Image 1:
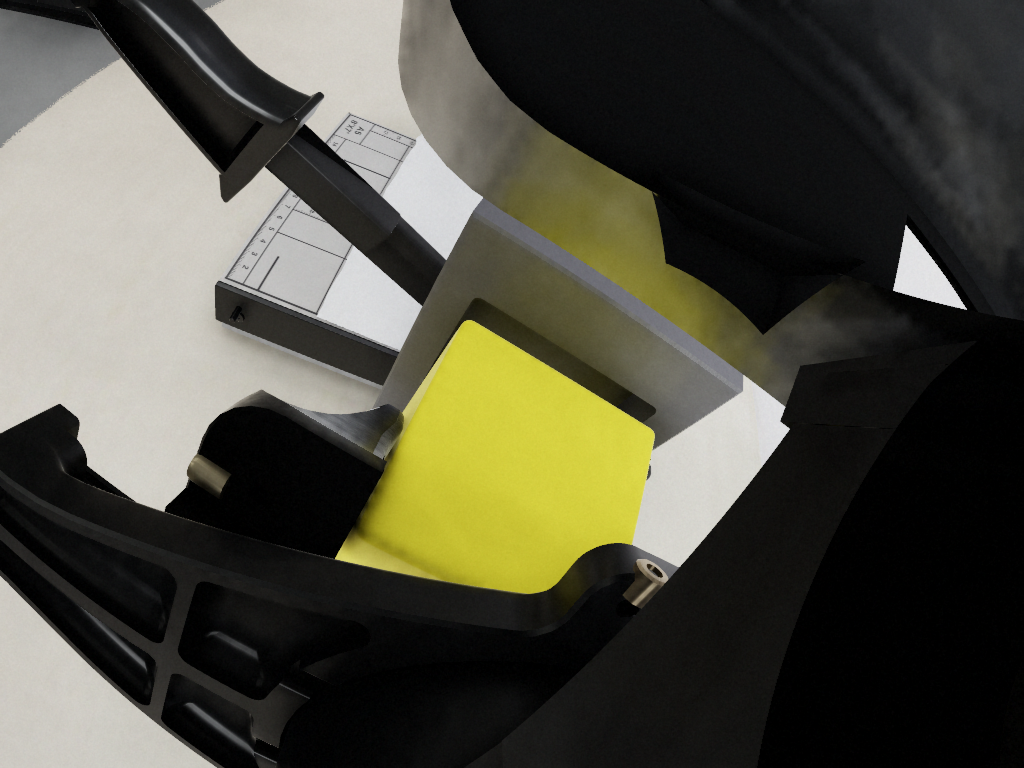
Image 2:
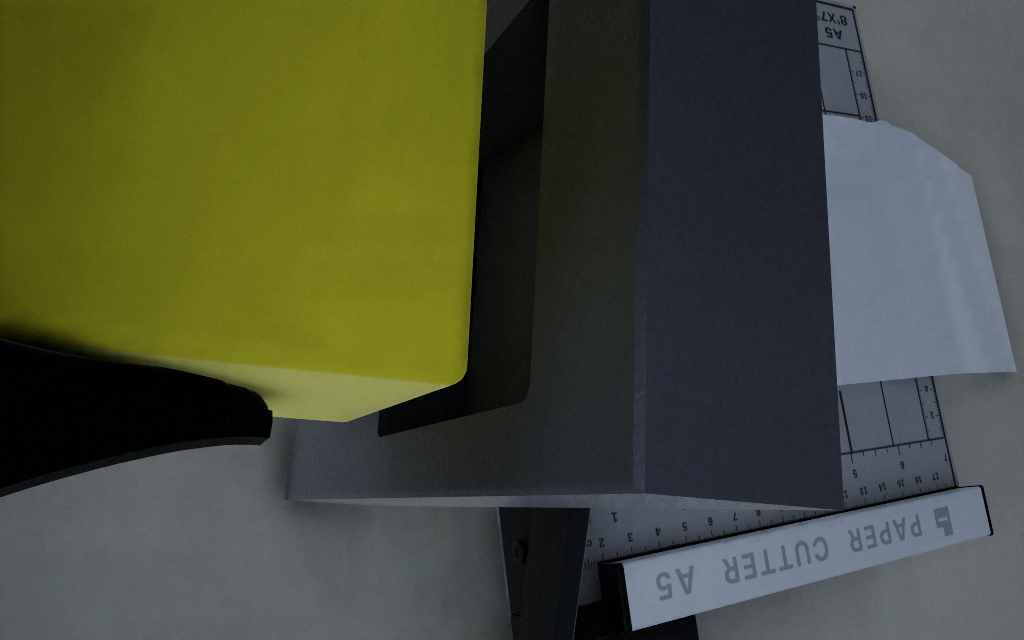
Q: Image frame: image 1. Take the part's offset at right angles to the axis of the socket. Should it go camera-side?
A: No.
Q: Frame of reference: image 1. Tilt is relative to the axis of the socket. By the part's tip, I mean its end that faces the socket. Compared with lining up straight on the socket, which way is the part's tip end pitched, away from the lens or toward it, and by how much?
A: Toward the lens, 3°
